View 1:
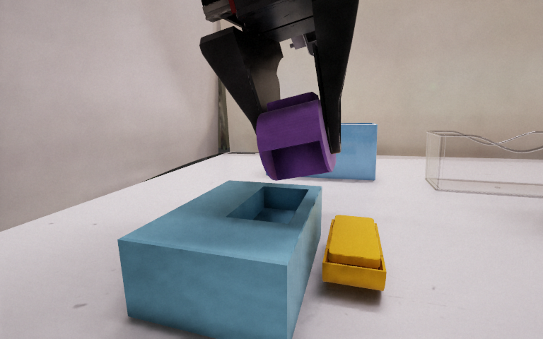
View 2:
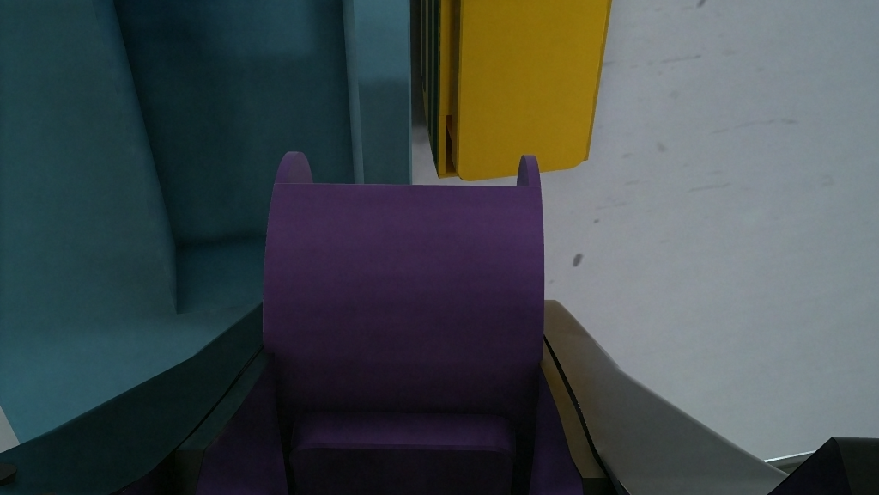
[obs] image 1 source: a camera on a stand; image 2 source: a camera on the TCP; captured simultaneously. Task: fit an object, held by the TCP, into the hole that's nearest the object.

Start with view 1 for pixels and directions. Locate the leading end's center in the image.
(307, 171)
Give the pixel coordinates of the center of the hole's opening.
(273, 201)
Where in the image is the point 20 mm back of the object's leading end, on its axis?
(301, 138)
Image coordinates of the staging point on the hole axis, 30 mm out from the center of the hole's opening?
(272, 155)
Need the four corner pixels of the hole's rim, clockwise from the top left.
(225, 217), (263, 186), (308, 189), (288, 223)
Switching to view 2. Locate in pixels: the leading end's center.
(416, 262)
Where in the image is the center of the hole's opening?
(252, 163)
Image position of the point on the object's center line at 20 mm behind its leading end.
(411, 364)
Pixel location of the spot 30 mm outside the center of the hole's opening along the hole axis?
(266, 298)
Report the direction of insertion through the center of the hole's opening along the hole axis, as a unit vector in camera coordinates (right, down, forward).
[-0.19, -0.70, 0.69]
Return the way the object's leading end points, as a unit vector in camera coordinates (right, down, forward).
[0.02, -0.70, 0.72]
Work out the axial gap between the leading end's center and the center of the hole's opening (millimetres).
22.2
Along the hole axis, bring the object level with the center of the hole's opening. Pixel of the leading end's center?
(392, 170)
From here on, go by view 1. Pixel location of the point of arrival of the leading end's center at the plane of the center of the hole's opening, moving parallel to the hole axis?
(307, 206)
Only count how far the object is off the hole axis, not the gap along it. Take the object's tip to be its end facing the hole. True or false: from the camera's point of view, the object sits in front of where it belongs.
True
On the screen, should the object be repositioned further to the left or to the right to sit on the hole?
It should be repositioned further to the left.
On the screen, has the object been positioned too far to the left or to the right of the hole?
It has been positioned too far to the right.
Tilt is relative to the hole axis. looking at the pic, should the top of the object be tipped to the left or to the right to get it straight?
right
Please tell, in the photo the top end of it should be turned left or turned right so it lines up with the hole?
right
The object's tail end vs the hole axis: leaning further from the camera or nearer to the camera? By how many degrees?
4° further
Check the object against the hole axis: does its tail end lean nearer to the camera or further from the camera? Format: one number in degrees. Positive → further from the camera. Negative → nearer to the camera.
+4
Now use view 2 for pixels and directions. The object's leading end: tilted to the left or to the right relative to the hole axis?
Right
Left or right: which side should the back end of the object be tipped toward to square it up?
Right
